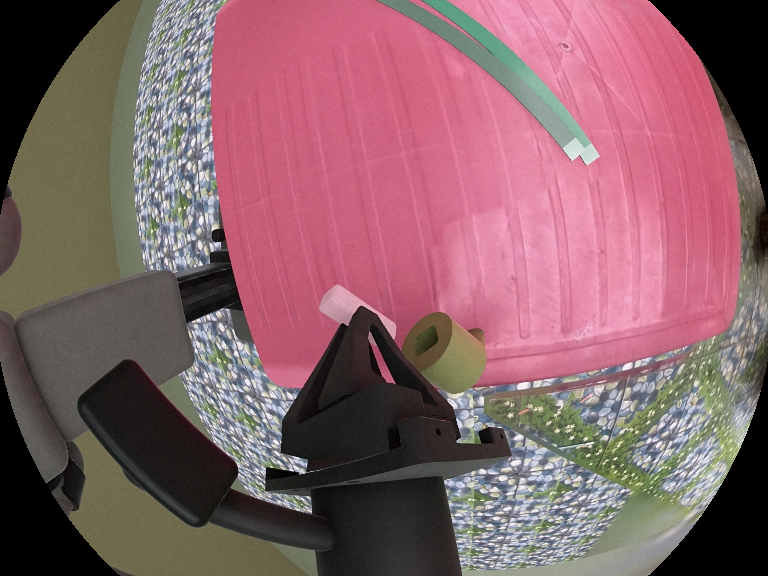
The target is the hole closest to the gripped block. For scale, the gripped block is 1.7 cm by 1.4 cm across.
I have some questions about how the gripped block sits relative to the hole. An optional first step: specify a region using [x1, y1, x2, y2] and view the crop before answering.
[320, 280, 480, 440]
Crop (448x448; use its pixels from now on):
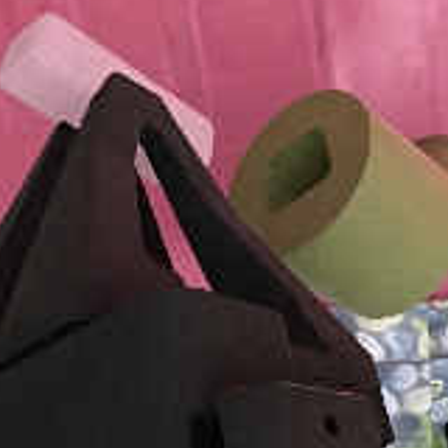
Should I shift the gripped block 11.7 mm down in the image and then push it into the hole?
No. That move goes the wrong way. Turn the gripped block 12° counterclockwise, as seen from its back end. Move the gripped block 11.7 mm up in the image. Then guide it straight in.
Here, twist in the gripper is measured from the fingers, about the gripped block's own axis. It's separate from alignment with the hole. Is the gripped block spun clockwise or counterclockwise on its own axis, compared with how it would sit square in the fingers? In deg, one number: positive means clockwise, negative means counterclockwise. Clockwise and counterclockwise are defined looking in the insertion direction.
+9
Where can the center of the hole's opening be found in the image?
(294,170)
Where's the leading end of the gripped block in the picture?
(192,158)
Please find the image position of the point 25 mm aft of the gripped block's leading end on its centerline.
(110,105)
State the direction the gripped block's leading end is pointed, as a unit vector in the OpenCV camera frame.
[0.73, 0.55, 0.41]
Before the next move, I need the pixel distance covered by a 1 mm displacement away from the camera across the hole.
2.4
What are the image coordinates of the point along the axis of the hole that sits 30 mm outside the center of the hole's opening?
(210,111)
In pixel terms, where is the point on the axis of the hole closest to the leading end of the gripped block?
(220,117)
